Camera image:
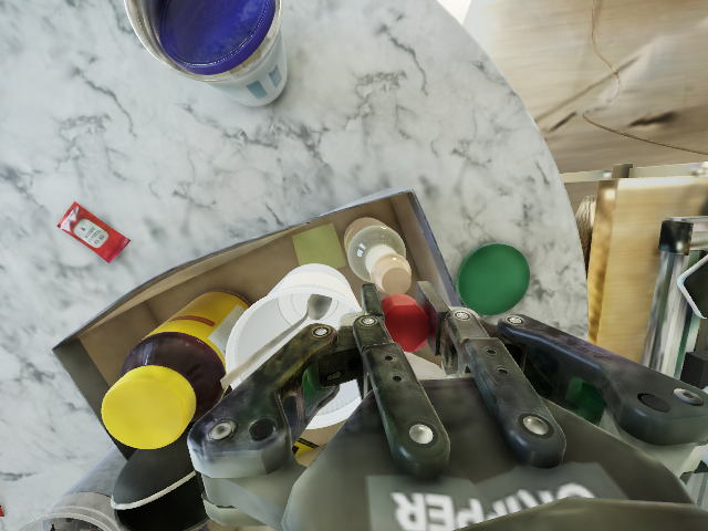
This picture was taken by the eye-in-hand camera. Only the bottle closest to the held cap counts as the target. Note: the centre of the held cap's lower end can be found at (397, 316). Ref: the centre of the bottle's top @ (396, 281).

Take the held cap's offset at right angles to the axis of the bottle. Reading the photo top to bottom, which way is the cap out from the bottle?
Toward the bottom
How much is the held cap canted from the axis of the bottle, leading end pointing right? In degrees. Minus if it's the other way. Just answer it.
0
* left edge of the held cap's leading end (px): (374, 316)
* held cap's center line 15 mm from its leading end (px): (404, 328)
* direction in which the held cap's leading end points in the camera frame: [-0.06, -0.23, 0.97]
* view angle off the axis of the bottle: 19 degrees
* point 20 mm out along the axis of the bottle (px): (404, 292)
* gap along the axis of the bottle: 28.6 mm
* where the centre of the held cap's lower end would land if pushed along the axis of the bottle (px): (388, 298)
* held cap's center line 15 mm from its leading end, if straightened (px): (404, 328)
